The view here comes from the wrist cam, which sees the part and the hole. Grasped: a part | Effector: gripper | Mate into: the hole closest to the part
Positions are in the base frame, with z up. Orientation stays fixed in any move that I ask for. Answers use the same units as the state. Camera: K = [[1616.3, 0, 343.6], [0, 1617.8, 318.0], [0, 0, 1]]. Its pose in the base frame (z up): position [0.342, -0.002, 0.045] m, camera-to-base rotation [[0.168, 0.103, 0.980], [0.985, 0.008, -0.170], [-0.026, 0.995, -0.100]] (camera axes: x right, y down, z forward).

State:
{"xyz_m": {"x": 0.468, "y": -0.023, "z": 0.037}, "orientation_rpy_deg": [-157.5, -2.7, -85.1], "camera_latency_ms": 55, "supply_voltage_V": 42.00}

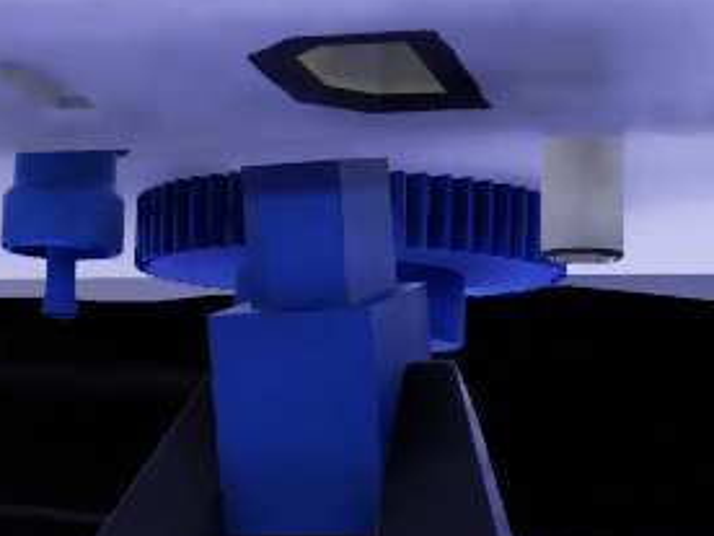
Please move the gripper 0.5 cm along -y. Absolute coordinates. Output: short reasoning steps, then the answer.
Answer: Now at {"x": 0.468, "y": -0.023, "z": 0.037}
Move by {"x": 0.000, "y": -0.005, "z": 0.000}
x: 0.468 + 0.000 = 0.468
y: -0.023 - 0.005 = -0.028
z: 0.037 + 0.000 = 0.037
Final answer: {"x": 0.468, "y": -0.028, "z": 0.037}

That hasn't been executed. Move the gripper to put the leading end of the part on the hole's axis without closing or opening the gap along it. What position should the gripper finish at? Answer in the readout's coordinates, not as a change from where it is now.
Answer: {"x": 0.469, "y": -0.019, "z": 0.037}
